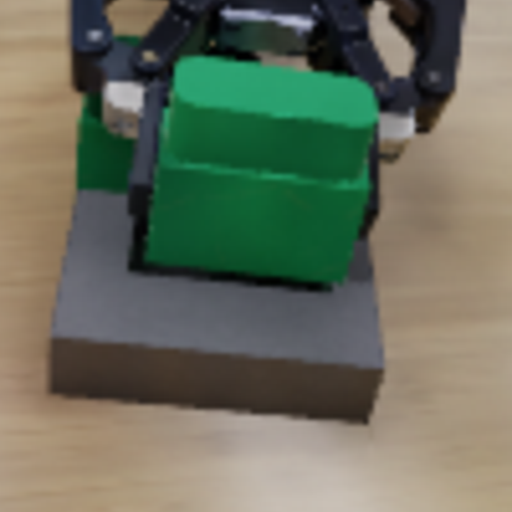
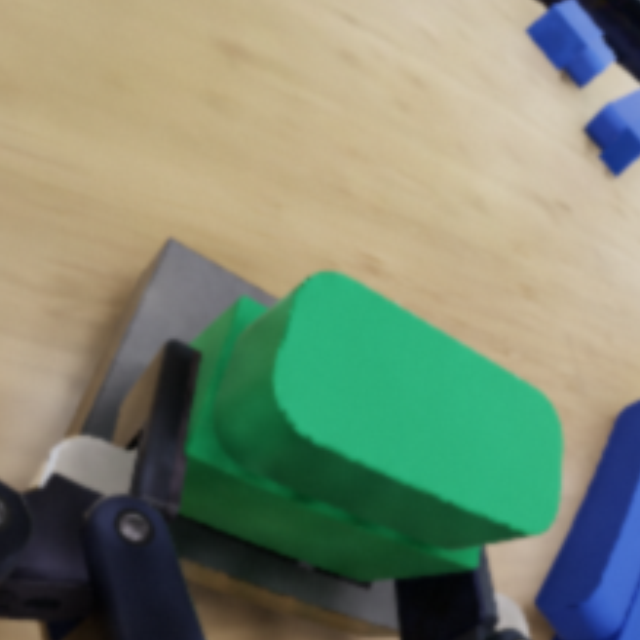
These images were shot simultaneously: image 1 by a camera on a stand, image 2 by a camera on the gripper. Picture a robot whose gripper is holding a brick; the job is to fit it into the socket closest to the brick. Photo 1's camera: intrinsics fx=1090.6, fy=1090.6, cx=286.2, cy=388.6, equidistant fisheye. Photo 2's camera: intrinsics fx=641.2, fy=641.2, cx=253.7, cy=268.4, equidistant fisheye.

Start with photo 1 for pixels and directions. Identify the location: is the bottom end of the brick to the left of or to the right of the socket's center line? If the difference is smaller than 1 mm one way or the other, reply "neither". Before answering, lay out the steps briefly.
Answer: Leading end at (245, 242), socket at (231, 249)
Gap along the axis ≈ 3.2 mm
Pushed straight in, it lands at (244, 249)
Its miss has a component of 12.7 px to the right
Scale that way ≈ 3.09 px/mm
Offset = 12.7 / 3.09 = 4.1 mm
=> Right

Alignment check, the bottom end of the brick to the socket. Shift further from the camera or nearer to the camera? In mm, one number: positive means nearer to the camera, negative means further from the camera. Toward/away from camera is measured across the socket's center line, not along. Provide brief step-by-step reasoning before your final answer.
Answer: Photo 1: leading end at (245, 242), socket at (231, 249)
Photo 2: leading end at (269, 478), socket at (278, 484)
Let g be the gap along the axis, d the offset away from photo 1's camera, and s the offset to the right in photo 1
s ≈ 4.1 mm
In photo 1 it looks 3.1 mm out along the axis: 0.78 g + 0.63 d = 3.1
In photo 2 it looks -1.6 mm out along the axis: 0.52 g - 0.58 d - 0.63 s = -1.6
Solving: g = 3.1 mm, d = 1.1 mm
=> 1.1

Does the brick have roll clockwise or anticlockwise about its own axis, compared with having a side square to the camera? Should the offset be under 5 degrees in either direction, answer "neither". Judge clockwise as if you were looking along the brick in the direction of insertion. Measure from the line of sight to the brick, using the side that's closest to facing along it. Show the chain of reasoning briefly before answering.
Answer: Across its leading end, its midline runs from (148, 231) to (341, 253)
Square to the camera, that would run from (149, 224) to (341, 261)
So it's rolled about 7° anticlockwise
=> Anticlockwise

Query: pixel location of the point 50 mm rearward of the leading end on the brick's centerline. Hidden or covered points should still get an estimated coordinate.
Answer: (271, 112)

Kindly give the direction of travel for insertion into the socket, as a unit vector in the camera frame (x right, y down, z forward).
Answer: [-0.16, 0.68, 0.71]

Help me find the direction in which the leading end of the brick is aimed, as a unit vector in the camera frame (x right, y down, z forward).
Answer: [-0.17, 0.68, 0.71]

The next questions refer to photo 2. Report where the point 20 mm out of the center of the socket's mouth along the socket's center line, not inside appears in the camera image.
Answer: (326, 469)

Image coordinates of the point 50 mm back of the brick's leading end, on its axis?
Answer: (413, 425)

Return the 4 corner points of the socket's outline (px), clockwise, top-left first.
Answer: (179, 364), (395, 471), (370, 590), (128, 495)

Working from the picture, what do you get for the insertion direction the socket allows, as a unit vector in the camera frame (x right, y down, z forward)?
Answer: [-0.47, 0.43, 0.77]

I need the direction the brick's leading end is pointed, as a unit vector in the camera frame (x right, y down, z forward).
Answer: [-0.46, 0.44, 0.78]

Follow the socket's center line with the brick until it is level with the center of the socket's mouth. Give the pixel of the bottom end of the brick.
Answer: (262, 480)
